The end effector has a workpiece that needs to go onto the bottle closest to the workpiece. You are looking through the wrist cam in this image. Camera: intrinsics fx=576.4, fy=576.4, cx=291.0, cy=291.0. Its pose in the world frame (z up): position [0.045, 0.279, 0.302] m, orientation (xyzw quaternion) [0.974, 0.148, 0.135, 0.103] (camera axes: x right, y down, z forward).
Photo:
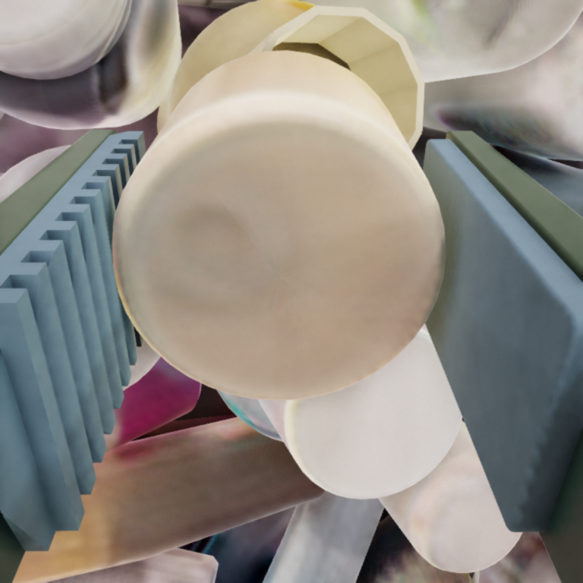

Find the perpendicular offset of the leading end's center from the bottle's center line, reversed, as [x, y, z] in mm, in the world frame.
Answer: [8.2, 15.8, 0.0]
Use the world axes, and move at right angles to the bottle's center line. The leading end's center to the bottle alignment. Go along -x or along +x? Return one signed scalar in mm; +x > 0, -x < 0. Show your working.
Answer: Move right ≈ 12.9 mm, along [0.95, 0.33, 0.00]
Move down in the image ≈ -12.2 mm, along [0.33, -0.95, 0.00]
x: 12.9 × 0.95 + -12.2 × 0.33 = 8.2 mm
Answer: 8.2
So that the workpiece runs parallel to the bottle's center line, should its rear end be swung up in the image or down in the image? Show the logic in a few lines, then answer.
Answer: Leading end at (282, 181)
30 mm back along its center line: (283, 267)
If it were straight, that would be at (340, 197)
The difference has a component of 70.8 px down in the image
At about 8.65 px/mm, that's 70.8 / 8.65 = 8.2 mm
Its rear end leans asin(8.2 / 30) = 16° that way, so its leading end points up in the image
Answer: Up
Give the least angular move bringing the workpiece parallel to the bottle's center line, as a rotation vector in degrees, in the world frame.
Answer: [-19, 6, 0]
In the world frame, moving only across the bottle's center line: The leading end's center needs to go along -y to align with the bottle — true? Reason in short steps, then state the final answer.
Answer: Move right ≈ 12.9 mm, along [0.95, 0.33, 0.00]
Move down in the image ≈ -12.2 mm, along [0.33, -0.95, 0.00]
y: 12.9 × 0.33 + -12.2 × -0.95 = 15.8 mm
Answer: No
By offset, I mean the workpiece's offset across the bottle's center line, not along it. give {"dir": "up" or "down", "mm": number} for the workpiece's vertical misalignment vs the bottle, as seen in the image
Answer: {"dir": "down", "mm": 12.2}
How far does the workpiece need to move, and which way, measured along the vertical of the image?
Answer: 12.2 mm toward the top
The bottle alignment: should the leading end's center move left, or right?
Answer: Right
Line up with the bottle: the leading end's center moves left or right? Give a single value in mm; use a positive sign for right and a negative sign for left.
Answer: 12.9
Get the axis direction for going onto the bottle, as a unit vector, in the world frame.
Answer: [0.00, 0.00, -1.00]
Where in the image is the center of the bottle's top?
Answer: (338, 107)
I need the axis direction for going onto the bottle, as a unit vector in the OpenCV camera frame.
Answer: [-0.23, -0.24, 0.94]
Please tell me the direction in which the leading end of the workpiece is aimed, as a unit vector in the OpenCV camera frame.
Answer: [-0.02, -0.50, 0.86]
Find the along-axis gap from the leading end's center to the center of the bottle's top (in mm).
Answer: 10.8 mm
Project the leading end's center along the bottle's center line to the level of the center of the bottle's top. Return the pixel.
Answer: (269, 177)
